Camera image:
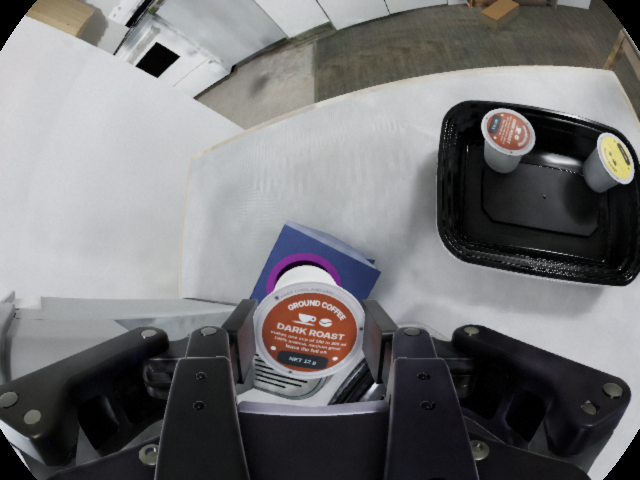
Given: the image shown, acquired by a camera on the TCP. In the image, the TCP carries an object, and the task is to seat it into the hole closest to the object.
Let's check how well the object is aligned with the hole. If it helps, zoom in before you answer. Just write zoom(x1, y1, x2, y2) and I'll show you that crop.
zoom(240, 200, 390, 350)
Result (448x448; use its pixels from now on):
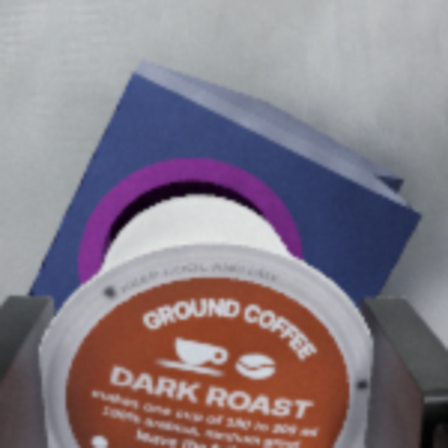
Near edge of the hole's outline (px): x=183, y=180
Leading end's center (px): x=197, y=283
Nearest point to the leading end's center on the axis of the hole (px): x=194, y=312

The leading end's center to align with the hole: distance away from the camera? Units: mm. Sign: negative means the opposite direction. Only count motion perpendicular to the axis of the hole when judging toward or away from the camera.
6

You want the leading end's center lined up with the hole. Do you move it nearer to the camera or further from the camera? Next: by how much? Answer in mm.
6 mm further
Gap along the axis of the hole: 27 mm
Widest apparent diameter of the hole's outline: 181 px
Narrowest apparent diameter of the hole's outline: 169 px
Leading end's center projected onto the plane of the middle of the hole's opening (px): x=193, y=243

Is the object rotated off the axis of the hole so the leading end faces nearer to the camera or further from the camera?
Nearer

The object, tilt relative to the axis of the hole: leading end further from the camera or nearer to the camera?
Nearer
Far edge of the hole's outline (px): x=198, y=350
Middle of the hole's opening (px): x=191, y=268
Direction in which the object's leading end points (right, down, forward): [-0.09, -0.19, 0.98]
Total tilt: 3.3°
